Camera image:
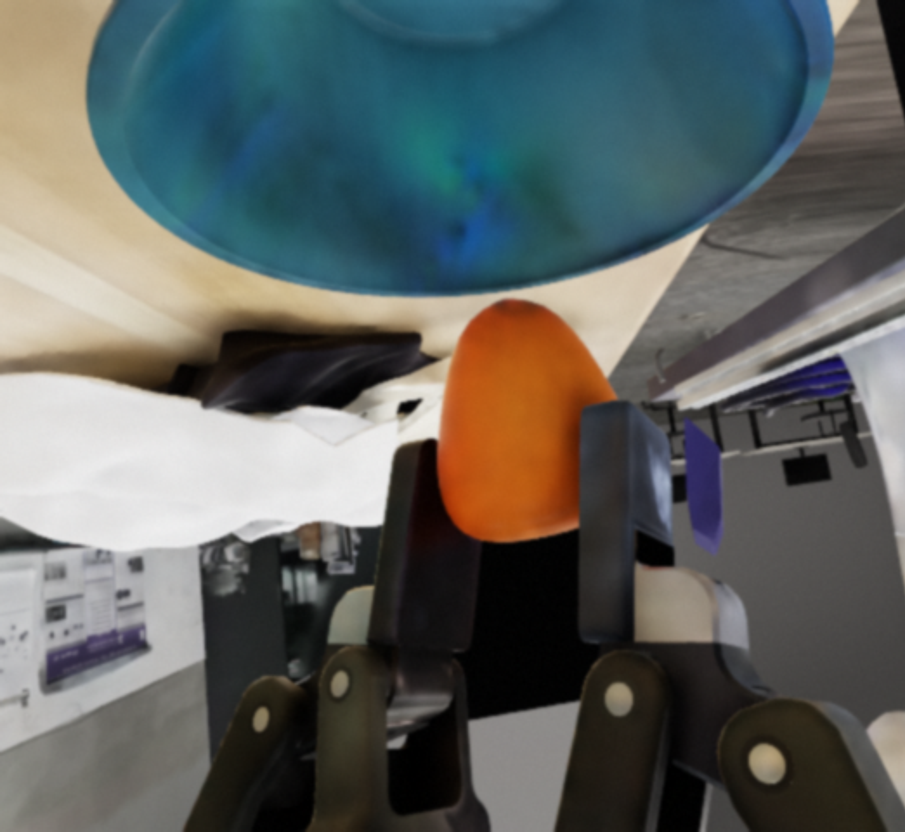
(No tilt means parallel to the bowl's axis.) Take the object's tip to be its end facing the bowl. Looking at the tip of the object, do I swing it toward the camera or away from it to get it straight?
Away
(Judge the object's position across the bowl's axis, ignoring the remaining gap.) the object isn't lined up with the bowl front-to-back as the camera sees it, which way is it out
back, away from the camera
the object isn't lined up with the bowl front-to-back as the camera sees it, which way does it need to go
forward, toward the camera
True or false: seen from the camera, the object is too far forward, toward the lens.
False
